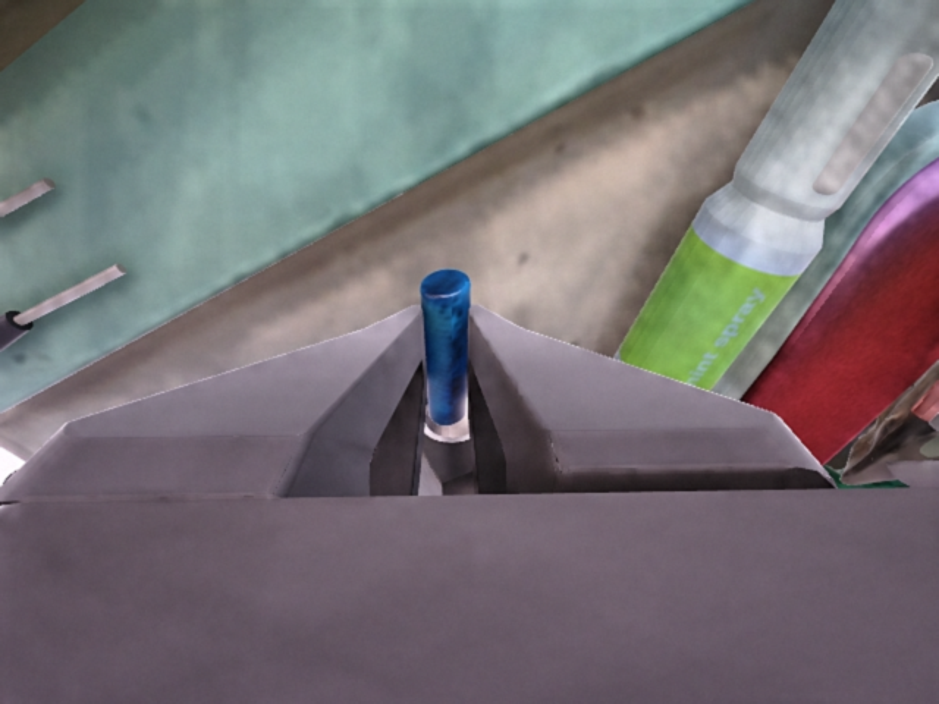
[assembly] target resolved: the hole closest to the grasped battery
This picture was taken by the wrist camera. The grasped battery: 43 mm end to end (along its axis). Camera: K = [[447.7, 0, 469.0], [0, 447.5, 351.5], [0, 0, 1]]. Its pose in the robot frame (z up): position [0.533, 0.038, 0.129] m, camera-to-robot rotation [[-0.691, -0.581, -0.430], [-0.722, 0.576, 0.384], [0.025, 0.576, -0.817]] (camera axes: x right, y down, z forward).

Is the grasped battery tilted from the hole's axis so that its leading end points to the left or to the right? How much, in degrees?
0 degrees
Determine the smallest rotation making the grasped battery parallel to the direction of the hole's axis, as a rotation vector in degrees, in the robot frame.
[7, 7, 0]
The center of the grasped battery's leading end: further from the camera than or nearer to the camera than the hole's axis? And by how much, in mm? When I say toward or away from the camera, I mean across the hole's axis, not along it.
0.5 mm nearer
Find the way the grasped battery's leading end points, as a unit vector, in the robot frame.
[-0.71, 0.69, -0.17]
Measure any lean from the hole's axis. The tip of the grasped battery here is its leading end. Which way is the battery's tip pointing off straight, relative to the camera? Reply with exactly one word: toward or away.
away
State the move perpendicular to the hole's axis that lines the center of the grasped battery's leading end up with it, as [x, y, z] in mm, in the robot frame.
[-1.2, -1.2, -0.5]
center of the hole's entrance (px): [454, 416]
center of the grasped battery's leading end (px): [448, 412]
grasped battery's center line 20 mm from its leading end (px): [446, 360]
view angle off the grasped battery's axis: 38 degrees
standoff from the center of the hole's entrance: 2.0 mm
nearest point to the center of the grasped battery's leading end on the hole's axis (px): [454, 411]
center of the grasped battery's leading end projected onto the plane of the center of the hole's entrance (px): [448, 417]
